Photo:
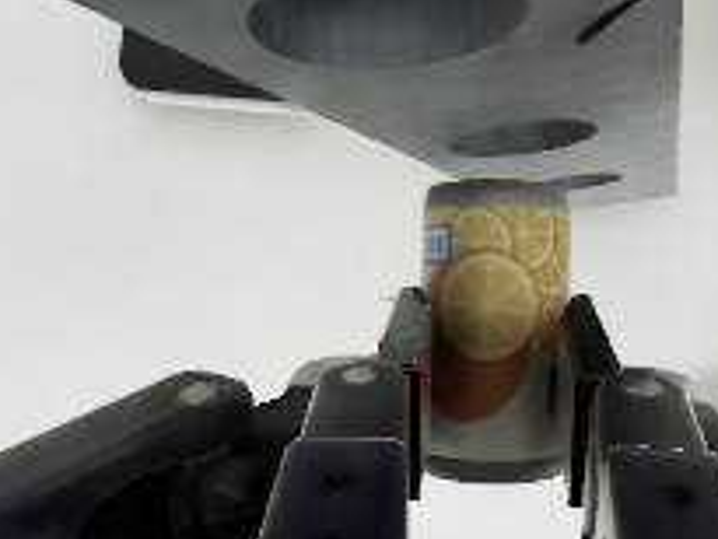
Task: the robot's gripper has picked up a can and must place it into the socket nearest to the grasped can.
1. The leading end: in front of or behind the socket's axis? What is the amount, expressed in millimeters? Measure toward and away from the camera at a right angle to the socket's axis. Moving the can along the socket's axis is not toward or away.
Unclear from this view: somewhere between 15.0 mm in front and 2.0 mm in front. I'd look again from closer, or from another side.
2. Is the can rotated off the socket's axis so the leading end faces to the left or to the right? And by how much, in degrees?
8° right
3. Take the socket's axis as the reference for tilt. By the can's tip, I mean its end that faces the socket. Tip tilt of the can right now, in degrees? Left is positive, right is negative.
-8°
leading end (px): [496, 190]
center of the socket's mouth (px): [522, 140]
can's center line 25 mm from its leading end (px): [494, 325]
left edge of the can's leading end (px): [425, 189]
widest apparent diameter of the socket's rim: 151 px
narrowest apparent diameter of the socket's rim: 32 px
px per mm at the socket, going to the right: 5.3
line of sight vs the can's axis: 81°
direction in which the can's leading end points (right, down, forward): [0.02, -1.00, 0.05]
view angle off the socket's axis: 78°
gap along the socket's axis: 9.5 mm
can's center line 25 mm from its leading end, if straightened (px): [512, 324]
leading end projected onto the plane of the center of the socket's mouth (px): [491, 140]
